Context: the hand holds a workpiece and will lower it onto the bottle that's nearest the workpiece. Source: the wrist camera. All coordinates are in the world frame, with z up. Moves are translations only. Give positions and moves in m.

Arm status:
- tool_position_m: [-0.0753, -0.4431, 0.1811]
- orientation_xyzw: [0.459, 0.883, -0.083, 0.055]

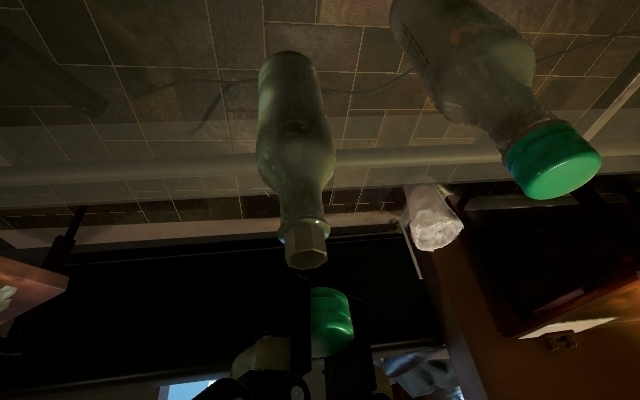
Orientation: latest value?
[0.459, 0.883, -0.083, 0.055]
